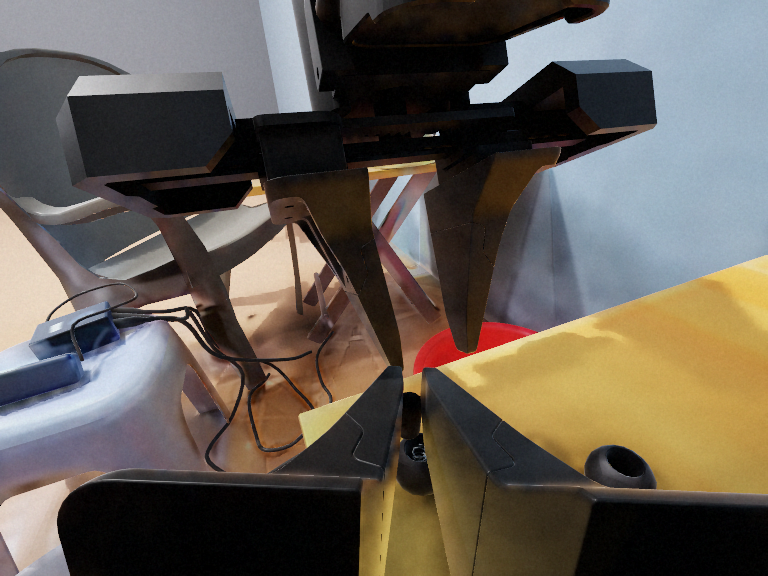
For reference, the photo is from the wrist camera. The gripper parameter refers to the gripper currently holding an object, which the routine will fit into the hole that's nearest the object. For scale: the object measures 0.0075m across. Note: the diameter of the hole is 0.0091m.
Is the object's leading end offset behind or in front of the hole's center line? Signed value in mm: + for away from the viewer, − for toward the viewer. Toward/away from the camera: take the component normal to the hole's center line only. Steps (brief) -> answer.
Lower end at x=407, y=430, hole at x=419, y=447
Gap along the axis ≈ 2.7 mm
Pushed straight in, it lands at x=407, y=436
Its miss has a component of 11.4 px away from the viewer
Scale that way ≈ 2.74 px/mm
Offset = 11.4 / 2.74 = 4.2 mm
Answer: 4.2
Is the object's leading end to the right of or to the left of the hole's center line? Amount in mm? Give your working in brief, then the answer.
Lower end at x=407, y=430, hole at x=419, y=447
Gap along the axis ≈ 2.7 mm
Pushed straight in, it lands at x=407, y=436
Its miss has a component of 11.6 px to the left
Scale that way ≈ 3.2 px/mm
Offset = 11.6 / 3.2 = 3.6 mm
Answer: left, 3.6 mm
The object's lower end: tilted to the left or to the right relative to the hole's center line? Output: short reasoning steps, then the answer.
Lower end at x=407, y=430
10 mm back along its center line: x=409, y=406
If it were straight, that would be at x=406, y=407
The difference has a component of 3.2 px to the right
At about 3.31 px/mm, that's 3.2 / 3.31 = 1.0 mm
Its back end leans asin(1.0 / 10) = 6° that way, so its lower end points to the left
Answer: left
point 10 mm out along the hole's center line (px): x=419, y=425
